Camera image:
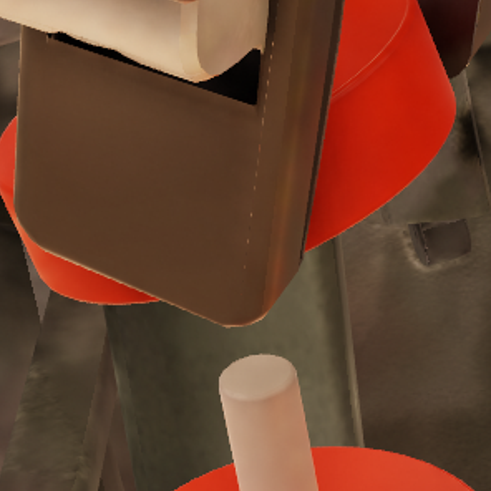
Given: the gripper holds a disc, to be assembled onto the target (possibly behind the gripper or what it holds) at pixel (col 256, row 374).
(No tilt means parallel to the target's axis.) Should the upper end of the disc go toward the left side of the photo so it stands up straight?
No
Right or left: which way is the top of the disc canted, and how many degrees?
Left, 12 degrees
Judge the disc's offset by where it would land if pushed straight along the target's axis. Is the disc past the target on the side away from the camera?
No
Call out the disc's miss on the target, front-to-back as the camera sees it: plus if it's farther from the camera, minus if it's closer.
-3.0 mm
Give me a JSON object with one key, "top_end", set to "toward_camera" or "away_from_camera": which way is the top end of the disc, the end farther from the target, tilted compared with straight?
{"top_end": "away_from_camera"}
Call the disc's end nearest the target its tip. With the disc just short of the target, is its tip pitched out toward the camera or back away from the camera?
Out toward the camera
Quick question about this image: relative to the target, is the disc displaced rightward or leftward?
It's displaced rightward.
